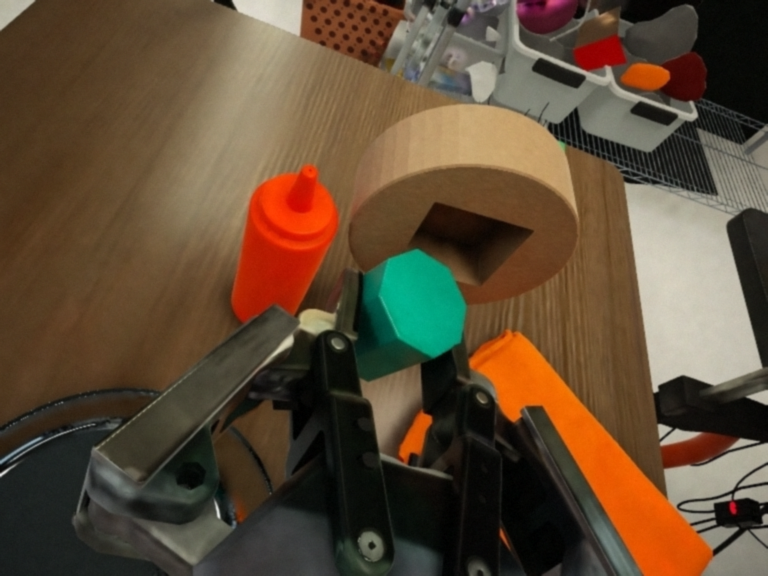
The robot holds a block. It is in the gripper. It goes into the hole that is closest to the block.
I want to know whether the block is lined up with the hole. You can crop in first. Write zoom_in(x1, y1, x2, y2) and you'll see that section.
zoom_in(210, 140, 630, 560)
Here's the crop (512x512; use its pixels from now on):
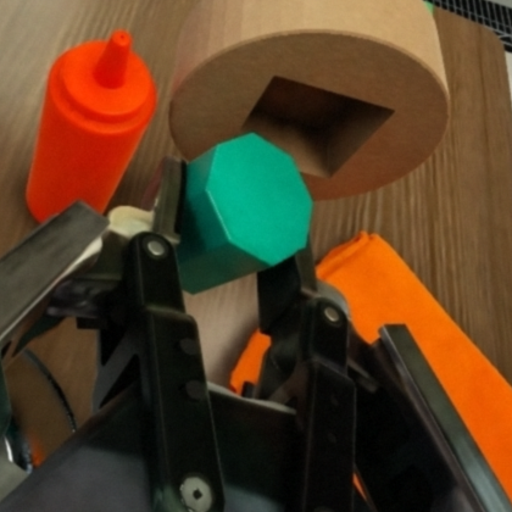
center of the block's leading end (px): (233, 167)
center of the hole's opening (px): (304, 132)
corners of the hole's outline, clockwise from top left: (274, 75), (396, 110), (329, 179), (224, 152)
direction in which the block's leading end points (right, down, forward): [0.19, -0.83, 0.53]
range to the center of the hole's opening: 20.5 cm

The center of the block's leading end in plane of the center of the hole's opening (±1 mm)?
no
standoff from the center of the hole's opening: 15.7 mm
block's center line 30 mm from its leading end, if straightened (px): (228, 251)
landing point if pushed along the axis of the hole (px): (235, 129)

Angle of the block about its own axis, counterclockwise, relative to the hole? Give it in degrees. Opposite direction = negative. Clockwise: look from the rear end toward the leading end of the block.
-18

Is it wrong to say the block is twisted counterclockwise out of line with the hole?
Yes

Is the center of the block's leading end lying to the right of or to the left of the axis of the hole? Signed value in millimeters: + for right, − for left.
-23.3

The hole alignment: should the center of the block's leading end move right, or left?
right

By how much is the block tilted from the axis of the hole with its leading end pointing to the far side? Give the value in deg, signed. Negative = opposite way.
+1

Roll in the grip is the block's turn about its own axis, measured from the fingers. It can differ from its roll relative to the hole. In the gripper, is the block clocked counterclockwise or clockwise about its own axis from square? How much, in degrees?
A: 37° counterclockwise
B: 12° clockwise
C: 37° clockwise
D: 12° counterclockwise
B

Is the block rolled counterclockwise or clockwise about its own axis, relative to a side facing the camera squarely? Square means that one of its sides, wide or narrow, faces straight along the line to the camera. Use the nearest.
clockwise
